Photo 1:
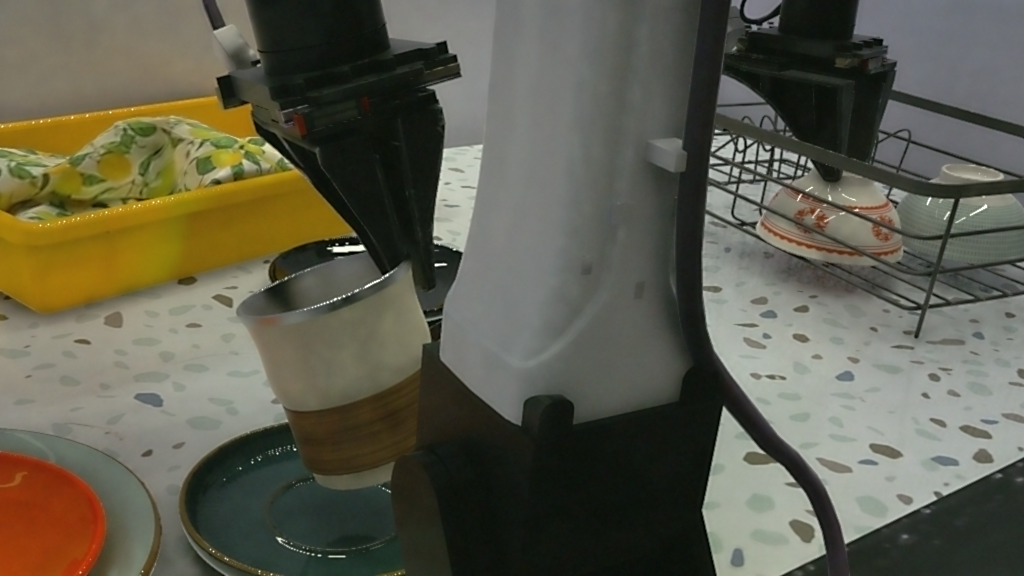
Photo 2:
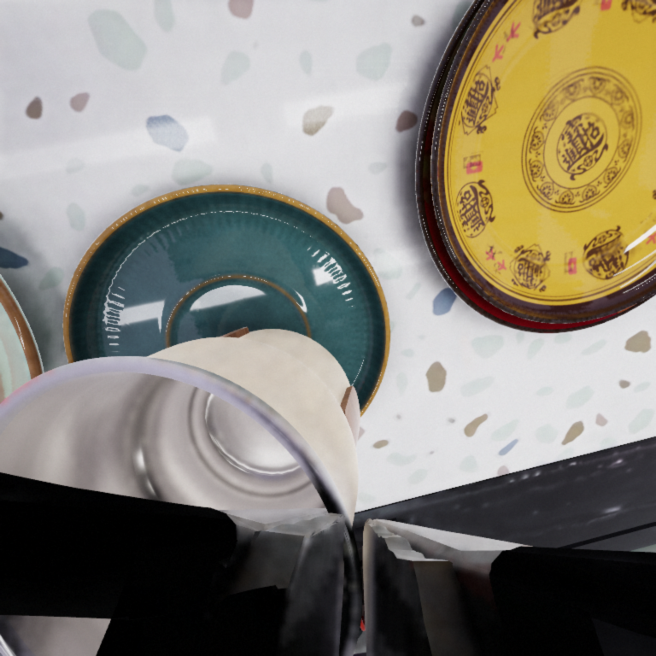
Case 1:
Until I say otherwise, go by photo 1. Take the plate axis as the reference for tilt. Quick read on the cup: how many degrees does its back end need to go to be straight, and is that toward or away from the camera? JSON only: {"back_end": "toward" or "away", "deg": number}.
{"back_end": "toward", "deg": 8}
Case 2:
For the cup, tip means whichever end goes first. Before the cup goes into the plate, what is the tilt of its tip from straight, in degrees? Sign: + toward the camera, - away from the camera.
+8°
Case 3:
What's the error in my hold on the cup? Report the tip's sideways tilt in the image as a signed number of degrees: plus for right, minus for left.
20°
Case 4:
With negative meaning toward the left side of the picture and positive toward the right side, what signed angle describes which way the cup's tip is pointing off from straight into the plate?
+20°
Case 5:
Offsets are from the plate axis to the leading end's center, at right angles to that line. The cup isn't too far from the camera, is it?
No, it isn't.
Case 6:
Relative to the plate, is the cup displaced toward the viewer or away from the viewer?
Toward the viewer
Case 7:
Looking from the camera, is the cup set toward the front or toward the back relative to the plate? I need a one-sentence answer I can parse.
It is set toward the front.
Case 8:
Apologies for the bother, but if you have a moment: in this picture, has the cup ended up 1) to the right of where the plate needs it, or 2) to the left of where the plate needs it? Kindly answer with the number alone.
1
